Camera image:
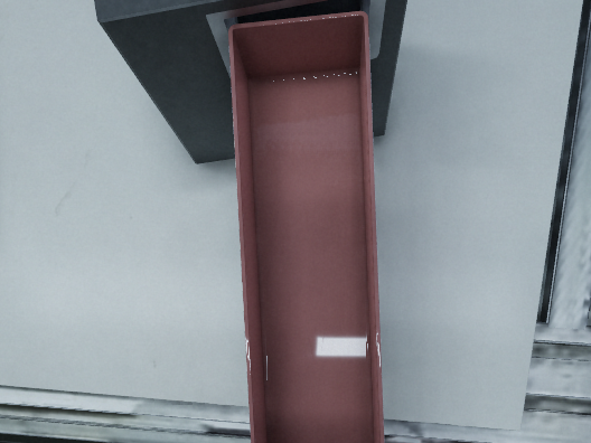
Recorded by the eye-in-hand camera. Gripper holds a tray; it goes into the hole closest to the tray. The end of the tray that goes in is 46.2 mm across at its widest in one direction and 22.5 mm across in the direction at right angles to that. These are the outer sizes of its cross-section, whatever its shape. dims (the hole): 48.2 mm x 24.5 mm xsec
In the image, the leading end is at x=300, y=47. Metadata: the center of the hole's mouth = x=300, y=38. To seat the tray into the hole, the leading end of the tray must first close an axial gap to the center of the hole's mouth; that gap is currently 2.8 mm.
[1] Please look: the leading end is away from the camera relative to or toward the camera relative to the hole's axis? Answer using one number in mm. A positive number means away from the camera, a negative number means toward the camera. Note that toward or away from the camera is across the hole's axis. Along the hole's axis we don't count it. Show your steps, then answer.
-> Leading end at x=300, y=47, hole at x=300, y=38
Gap along the axis ≈ 2.8 mm
Pushed straight in, it lands at x=299, y=38
Its miss has a component of 0.4 px away from the camera
Scale that way ≈ 2.42 px/mm
Offset = 0.4 / 2.42 = 0.2 mm
Answer: 0.2
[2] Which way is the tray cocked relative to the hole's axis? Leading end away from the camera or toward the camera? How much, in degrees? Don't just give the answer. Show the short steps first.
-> If it were straight, the tray would be seen about 53° from end-on
It's seen about 49° from end-on
Its tail end leans 53 - 49 = 4° toward the camera, so its leading end points away from the camera
Answer: Away, 4°
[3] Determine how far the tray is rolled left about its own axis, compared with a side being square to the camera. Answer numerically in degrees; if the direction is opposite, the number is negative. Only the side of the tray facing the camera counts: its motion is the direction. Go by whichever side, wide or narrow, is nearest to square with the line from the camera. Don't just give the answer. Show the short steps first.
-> Across its leading end, its midline runs from x=237, y=54 to x=365, y=41
Square to the camera, that would run from x=236, y=50 to x=364, y=44
So it's rolled about 3° left
Answer: 3
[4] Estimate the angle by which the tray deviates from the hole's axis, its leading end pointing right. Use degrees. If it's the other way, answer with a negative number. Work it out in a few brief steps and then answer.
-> Leading end at x=300, y=47
50 mm back along its center line: x=307, y=192
If it were straight, that would be at x=315, y=196
The difference has a component of 7.9 px left
At about 2.74 px/mm, that's 7.9 / 2.74 = 2.9 mm
Its tail end leans asin(2.9 / 50) = 3° that way, so its leading end points right
Answer: 3
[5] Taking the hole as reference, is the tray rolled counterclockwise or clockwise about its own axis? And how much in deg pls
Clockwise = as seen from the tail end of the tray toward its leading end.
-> Clockwise, 1°
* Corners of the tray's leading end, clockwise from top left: x=228, y=23, x=367, y=9, x=363, y=68, x=244, y=79
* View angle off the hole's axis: 52°
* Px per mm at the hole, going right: 2.8
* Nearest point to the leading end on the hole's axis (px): x=301, y=47
